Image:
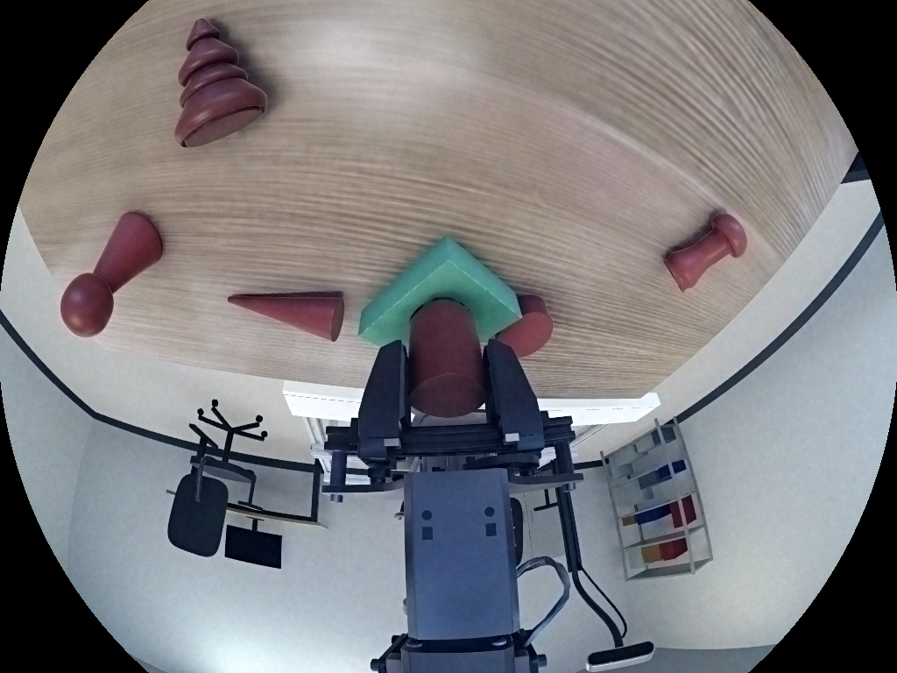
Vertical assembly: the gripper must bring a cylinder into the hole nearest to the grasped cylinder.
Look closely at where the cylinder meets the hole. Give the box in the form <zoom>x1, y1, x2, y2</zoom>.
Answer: <zoom>330, 240, 520, 430</zoom>
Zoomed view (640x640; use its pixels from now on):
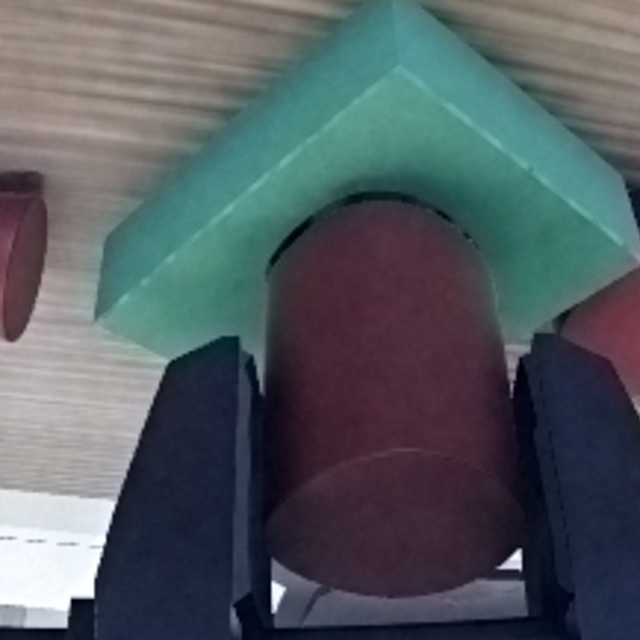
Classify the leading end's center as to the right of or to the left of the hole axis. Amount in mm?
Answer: right, 0.6 mm
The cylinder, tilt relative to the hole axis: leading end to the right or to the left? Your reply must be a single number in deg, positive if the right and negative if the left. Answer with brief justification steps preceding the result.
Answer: Leading end at (385, 293)
30 mm back along its center line: (401, 467)
If it were straight, that would be at (399, 468)
The difference has a component of 2.0 px to the right
At about 7.58 px/mm, that's 2.0 / 7.58 = 0.3 mm
Its rear end leans asin(0.3 / 30) = 1° that way, so its leading end points to the left
Final answer: -1
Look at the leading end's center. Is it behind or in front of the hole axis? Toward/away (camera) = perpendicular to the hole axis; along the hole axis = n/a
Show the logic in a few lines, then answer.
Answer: Leading end at (385, 293), hole at (381, 288)
Gap along the axis ≈ 6.1 mm
Pushed straight in, it lands at (382, 263)
Its miss has a component of 25.4 px toward the viewer
Scale that way ≈ 4.19 px/mm
Offset = 25.4 / 4.19 = 6.1 mm
Final answer: in front
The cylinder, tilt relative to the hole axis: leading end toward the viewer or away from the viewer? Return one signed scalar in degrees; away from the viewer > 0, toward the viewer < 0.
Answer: +1
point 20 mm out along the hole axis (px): (389, 394)
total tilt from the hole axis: 1°
